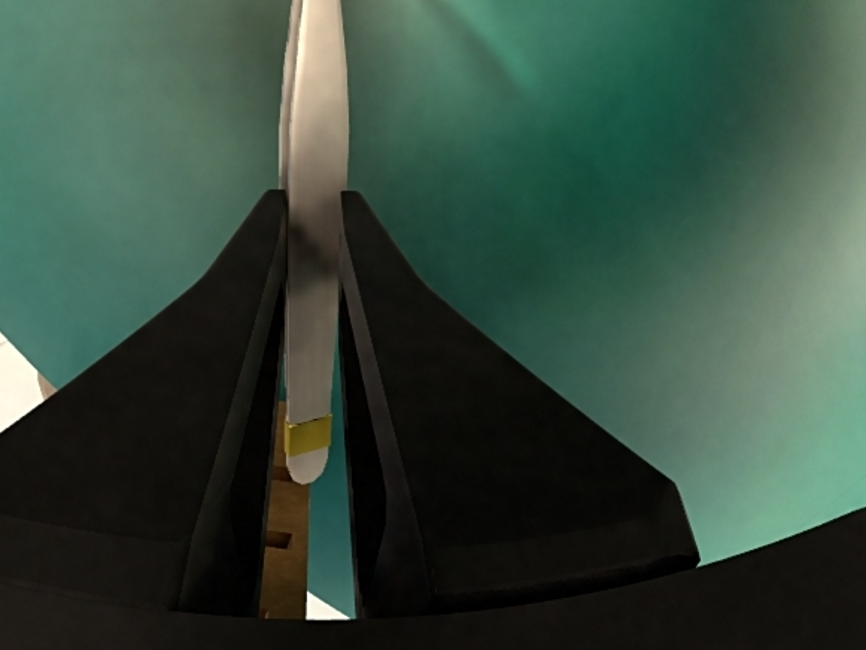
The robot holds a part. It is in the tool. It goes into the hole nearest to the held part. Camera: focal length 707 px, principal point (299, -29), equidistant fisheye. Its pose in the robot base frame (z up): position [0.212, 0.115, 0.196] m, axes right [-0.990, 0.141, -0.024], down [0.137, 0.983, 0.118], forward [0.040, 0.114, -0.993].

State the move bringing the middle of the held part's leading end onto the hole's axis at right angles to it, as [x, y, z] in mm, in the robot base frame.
[4.8, -1.7, 4.6]
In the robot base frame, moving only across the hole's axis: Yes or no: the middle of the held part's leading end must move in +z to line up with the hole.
yes
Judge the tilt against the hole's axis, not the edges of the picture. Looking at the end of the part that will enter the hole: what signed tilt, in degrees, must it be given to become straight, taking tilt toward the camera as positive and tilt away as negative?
4°
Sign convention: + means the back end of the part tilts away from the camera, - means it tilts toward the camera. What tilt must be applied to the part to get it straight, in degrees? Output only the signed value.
+4
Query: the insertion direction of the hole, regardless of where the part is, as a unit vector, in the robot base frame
[0.34, 0.94, 0.00]
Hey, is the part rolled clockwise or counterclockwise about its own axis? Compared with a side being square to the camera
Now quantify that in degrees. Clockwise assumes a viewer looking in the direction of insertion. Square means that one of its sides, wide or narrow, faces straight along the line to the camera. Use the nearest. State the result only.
24° counterclockwise
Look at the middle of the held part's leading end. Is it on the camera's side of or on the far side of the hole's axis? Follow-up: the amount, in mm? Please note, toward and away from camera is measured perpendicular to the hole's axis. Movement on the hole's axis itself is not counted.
5.5 mm to the far side
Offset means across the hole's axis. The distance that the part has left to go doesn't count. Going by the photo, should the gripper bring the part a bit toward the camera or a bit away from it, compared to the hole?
A bit toward the camera, 5.5 mm.
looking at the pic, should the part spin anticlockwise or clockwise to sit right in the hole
clockwise
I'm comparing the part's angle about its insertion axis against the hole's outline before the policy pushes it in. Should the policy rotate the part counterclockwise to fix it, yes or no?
No.
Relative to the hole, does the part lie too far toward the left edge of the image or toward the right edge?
It lies too far toward the right edge.
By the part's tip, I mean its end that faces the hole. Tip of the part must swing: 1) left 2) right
1
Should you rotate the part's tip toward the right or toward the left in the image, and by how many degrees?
Toward the left, 11°
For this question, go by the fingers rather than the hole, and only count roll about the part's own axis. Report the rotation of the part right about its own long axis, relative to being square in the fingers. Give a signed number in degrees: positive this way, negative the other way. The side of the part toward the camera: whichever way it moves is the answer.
24
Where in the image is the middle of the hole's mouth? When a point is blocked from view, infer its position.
(265, 538)
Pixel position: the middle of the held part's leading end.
(306, 479)
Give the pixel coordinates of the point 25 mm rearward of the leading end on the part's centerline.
(307, 395)
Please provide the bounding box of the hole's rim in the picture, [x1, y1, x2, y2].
[238, 525, 292, 550]
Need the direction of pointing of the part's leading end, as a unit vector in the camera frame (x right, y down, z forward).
[0.00, 0.99, 0.14]
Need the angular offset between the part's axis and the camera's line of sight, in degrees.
41
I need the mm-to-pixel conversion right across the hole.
4.8
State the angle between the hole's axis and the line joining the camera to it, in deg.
38
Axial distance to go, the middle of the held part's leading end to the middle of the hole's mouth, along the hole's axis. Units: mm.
16.8 mm
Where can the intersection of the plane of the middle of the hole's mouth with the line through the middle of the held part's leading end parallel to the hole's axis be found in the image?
(290, 525)
